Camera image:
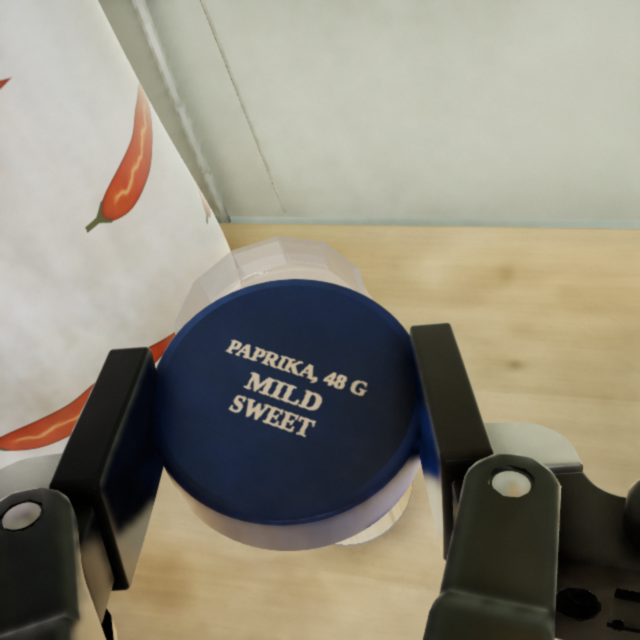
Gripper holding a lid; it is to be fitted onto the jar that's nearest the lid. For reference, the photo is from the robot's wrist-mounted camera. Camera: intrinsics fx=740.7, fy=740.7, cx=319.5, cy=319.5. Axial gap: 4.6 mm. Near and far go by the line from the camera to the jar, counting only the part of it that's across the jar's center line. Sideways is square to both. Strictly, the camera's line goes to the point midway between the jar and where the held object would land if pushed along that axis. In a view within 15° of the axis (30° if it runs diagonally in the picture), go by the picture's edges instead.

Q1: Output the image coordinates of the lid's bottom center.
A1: (293, 420)
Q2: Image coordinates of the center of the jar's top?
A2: (269, 315)
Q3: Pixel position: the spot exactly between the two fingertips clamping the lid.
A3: (287, 374)
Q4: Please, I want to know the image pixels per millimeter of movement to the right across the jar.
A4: 4.6
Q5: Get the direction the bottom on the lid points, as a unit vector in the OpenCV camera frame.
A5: [0.09, 0.57, 0.82]
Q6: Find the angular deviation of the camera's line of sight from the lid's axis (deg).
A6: 28°
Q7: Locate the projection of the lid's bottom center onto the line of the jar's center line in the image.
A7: (263, 304)
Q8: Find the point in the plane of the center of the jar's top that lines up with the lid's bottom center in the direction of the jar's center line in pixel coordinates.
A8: (299, 430)
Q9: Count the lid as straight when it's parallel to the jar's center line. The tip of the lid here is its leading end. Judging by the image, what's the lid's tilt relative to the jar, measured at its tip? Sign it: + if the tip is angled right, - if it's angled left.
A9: -7°
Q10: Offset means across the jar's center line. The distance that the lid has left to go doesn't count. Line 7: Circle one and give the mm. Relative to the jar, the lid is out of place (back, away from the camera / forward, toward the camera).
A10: Forward, toward the camera, 28.4 mm
